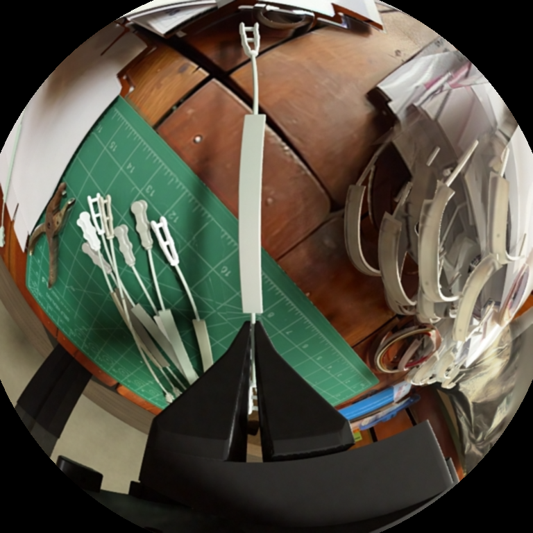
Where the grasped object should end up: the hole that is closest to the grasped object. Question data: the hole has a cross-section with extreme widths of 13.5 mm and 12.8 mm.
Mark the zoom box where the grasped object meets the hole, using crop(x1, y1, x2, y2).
crop(220, 370, 320, 470)
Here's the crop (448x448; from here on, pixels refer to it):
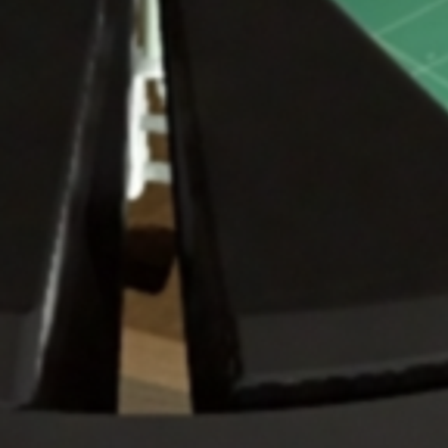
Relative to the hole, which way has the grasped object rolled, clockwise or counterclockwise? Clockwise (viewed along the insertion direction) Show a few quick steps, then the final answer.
Across its leading end, its midline runs from [131, 183] to [194, 191]
Matched to the hole, that would run from [132, 180] to [194, 193]
So it's rolled about 7° counterclockwise
So: counterclockwise
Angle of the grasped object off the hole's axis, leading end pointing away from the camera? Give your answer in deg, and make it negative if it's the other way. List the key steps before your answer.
If it were straight, the grasped object would be seen about 24° from end-on
It's seen about 36° from end-on
Its rear end leans 36 - 24 = 12° away from the camera, so its leading end points toward the camera
So: -12
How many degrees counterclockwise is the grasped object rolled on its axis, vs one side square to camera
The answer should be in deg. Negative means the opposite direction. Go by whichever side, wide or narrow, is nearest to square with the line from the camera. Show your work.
Across its leading end, its midline runs from [131, 183] to [194, 191]
Square to the camera, that would run from [130, 189] to [195, 184]
So it's rolled about 16° clockwise
So: -16
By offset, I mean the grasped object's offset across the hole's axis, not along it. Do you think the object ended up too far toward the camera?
No
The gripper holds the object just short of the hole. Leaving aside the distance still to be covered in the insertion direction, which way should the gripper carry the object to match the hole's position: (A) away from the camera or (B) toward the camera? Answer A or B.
B
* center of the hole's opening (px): [137, 254]
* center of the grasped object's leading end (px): [162, 187]
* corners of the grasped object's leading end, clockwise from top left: [136, 164], [199, 172], [190, 210], [125, 202]
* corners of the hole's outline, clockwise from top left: [114, 213], [185, 232], [162, 297], [88, 276]
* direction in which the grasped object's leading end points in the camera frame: [0.03, 0.98, 0.22]
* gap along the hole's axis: 16.9 mm
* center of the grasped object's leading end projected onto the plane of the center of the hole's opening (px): [167, 223]
